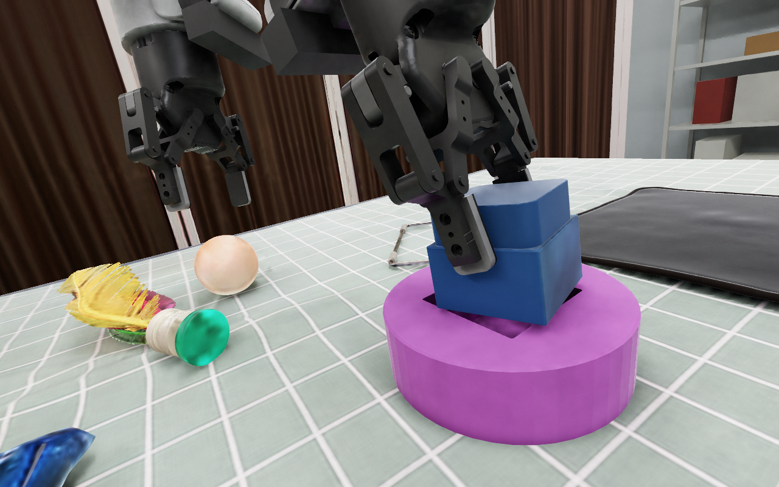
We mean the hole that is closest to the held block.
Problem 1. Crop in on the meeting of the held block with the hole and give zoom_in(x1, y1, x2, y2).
zoom_in(380, 120, 720, 460)
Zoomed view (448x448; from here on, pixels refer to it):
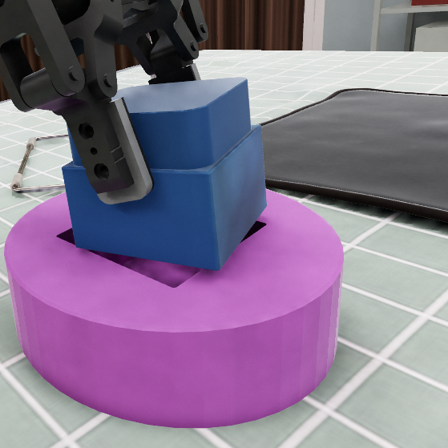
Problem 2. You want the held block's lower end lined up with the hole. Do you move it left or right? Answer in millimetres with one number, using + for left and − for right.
6.2
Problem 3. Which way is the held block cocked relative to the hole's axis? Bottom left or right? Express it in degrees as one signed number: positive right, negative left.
4
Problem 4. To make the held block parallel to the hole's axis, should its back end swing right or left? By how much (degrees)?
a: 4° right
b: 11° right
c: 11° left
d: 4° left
a
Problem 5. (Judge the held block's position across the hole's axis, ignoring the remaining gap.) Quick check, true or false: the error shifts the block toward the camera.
True
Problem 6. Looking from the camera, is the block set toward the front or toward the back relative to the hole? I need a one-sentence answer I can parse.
It is set toward the front.
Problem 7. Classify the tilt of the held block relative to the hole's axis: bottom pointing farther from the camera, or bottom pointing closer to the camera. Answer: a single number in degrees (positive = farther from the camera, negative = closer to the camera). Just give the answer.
-2
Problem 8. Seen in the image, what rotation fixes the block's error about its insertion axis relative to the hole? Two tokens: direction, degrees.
clockwise 13
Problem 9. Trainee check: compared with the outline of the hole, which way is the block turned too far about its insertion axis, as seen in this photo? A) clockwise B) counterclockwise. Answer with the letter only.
B
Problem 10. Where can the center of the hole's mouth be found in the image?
[157, 230]
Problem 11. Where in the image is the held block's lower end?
[171, 226]
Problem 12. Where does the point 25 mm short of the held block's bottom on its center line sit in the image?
[165, 174]
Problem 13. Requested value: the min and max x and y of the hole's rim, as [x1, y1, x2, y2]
[54, 190, 268, 288]
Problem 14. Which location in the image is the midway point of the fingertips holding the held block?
[165, 165]
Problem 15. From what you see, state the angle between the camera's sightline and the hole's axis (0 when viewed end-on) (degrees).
63
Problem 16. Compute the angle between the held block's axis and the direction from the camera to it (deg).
66
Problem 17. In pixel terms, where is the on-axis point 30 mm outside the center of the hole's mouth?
[154, 169]
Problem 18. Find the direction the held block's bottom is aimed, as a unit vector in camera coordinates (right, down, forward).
[0.20, 0.95, 0.25]
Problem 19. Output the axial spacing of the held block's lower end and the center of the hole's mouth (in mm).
3.3
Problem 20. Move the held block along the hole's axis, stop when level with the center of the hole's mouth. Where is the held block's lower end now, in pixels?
[171, 233]
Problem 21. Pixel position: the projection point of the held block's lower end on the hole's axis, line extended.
[157, 223]
